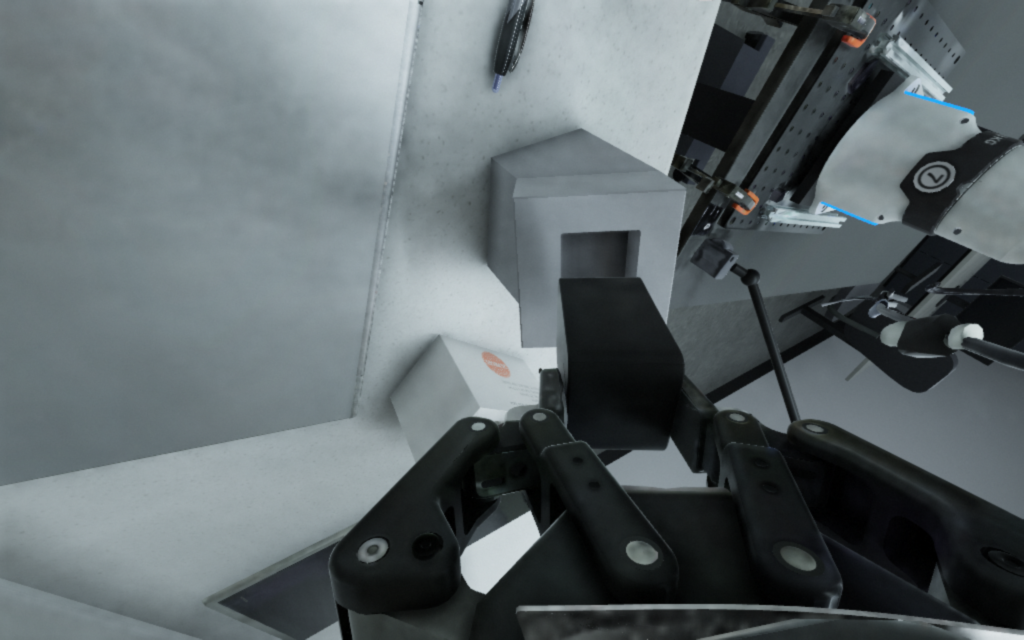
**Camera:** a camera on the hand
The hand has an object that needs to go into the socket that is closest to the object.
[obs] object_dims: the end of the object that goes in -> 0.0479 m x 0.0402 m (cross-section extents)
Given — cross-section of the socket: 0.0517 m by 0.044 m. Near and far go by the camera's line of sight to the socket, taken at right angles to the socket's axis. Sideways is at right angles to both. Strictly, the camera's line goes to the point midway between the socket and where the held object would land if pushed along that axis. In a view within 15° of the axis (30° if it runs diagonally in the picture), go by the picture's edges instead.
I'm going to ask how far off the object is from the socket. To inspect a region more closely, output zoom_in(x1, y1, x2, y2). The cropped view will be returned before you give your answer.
zoom_in(440, 190, 740, 490)
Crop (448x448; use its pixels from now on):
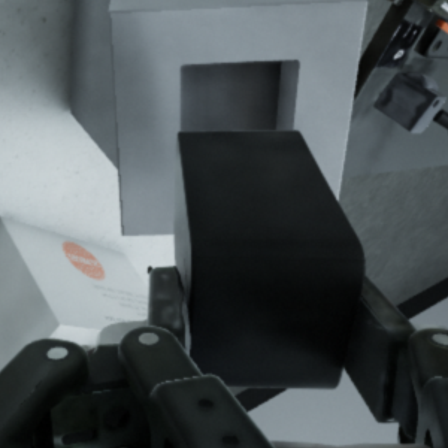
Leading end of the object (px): [231, 185]
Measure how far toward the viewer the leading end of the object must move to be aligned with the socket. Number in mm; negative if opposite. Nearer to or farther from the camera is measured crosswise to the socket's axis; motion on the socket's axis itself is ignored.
+7.0
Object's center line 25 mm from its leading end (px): [240, 223]
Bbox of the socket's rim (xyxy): [180, 59, 300, 185]
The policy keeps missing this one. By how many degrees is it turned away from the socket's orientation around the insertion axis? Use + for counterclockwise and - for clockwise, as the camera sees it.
-2°
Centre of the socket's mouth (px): [236, 126]
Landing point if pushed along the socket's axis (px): [221, 147]
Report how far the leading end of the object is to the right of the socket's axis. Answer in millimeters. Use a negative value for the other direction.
-8.1
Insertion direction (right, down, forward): [0.05, -0.50, 0.87]
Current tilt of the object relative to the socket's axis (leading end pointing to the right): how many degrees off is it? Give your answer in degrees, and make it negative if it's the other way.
0
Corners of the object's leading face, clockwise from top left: [176, 131], [295, 131], [281, 233], [173, 233]
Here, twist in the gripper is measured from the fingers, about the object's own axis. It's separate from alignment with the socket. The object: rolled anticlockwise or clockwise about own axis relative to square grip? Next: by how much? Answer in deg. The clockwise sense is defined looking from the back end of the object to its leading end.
0°
